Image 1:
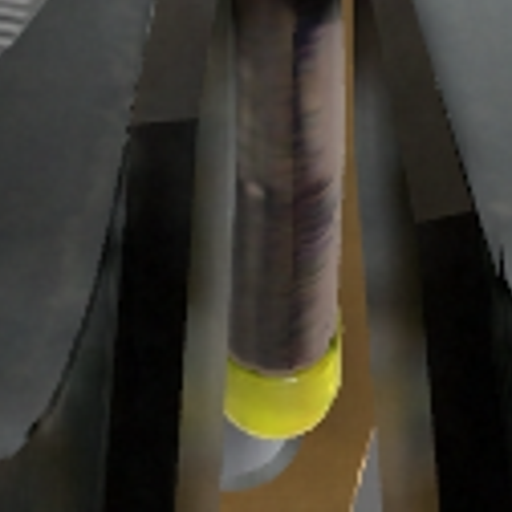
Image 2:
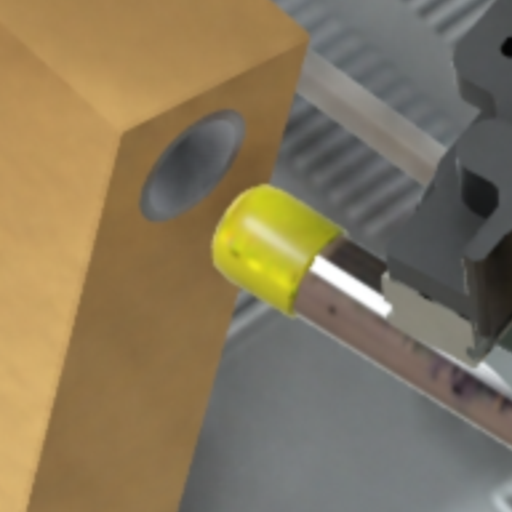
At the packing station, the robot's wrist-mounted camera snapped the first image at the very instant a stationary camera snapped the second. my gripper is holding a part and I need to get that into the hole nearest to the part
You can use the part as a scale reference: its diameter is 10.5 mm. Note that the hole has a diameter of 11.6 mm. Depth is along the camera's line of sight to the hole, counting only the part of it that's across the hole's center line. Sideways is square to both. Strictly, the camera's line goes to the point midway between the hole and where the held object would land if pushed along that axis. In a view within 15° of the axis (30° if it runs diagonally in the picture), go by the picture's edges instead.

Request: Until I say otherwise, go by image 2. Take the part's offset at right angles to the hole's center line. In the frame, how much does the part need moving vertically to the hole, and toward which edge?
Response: 1.3 mm, toward the top edge

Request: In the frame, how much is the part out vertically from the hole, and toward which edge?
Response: 1.3 mm, toward the bottom edge

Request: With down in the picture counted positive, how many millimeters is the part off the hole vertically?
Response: 1.3 mm

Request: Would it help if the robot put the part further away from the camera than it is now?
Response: Yes

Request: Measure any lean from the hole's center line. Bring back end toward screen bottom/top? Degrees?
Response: Toward screen bottom, 10°

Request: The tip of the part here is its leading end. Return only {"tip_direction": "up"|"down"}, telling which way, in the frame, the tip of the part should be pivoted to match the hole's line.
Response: {"tip_direction": "up"}

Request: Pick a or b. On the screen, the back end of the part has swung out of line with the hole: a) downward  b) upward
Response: b

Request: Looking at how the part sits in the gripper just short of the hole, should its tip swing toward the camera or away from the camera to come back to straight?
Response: Its tip should swing 7° away from the camera.

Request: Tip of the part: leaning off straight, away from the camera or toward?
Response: Toward

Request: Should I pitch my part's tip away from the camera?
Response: Yes.
